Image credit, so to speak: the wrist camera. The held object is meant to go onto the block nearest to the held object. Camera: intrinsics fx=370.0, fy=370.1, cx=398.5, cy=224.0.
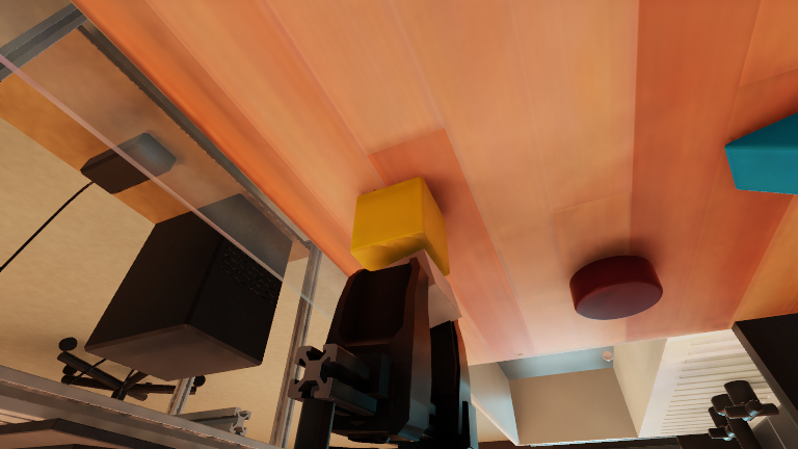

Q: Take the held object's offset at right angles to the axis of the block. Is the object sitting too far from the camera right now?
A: Yes

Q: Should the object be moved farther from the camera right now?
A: No

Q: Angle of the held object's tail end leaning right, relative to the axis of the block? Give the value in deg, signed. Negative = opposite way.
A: 13.4

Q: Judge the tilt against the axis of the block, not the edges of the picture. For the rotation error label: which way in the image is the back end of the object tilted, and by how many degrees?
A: Right, 13.4°

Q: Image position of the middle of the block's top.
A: [401, 264]

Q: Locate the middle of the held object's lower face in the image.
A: [403, 283]

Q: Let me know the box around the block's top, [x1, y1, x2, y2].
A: [347, 231, 451, 291]

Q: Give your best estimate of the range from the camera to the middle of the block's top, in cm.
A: 14.1 cm

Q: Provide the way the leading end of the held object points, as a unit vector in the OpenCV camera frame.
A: [-0.22, -0.72, 0.66]

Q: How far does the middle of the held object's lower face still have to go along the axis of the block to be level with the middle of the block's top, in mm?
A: 7 mm

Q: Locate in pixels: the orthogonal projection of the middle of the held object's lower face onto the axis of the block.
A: [401, 279]
